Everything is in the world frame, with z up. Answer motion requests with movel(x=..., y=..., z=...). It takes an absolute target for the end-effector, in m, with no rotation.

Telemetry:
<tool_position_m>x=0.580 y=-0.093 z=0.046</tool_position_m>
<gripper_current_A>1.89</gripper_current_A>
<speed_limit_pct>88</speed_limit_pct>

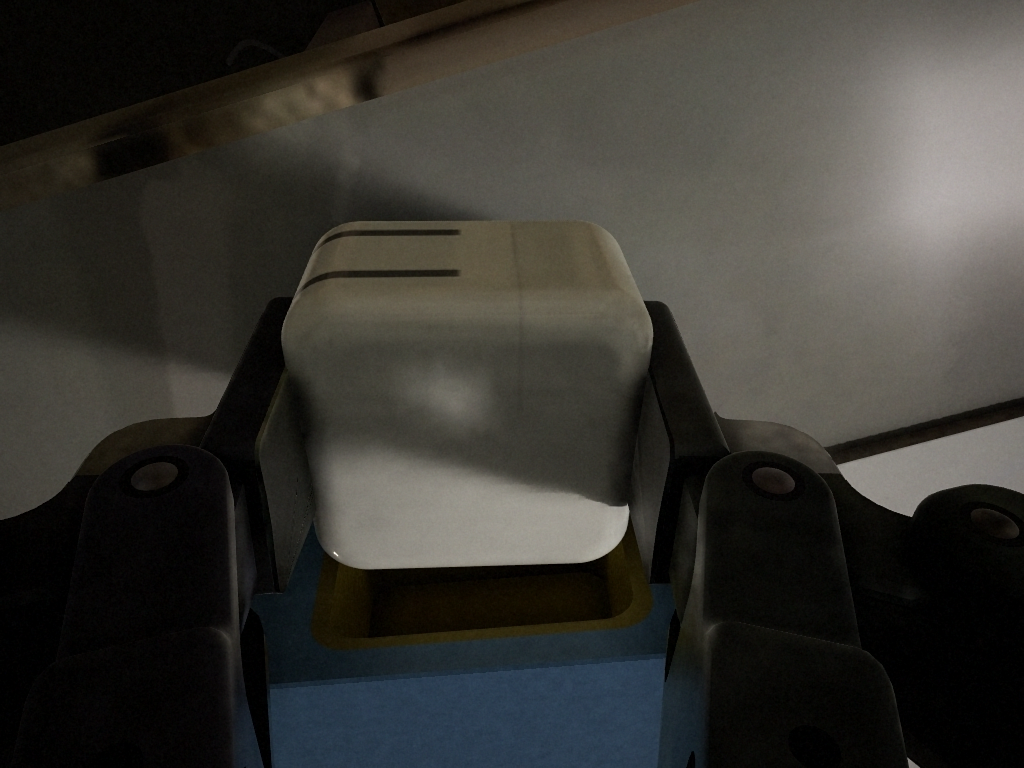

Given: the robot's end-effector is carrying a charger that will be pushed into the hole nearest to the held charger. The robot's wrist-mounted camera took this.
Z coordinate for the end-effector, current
0.046

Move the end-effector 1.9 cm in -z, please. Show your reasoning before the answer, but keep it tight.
Now at x=0.580 y=-0.093 z=0.046
Move by x=0.000 y=0.000 z=-0.019
x: 0.580 + 0.000 = 0.580
y: -0.093 + 0.000 = -0.093
z: 0.046 - 0.019 = 0.027
=> movel(x=0.580, y=-0.093, z=0.027)
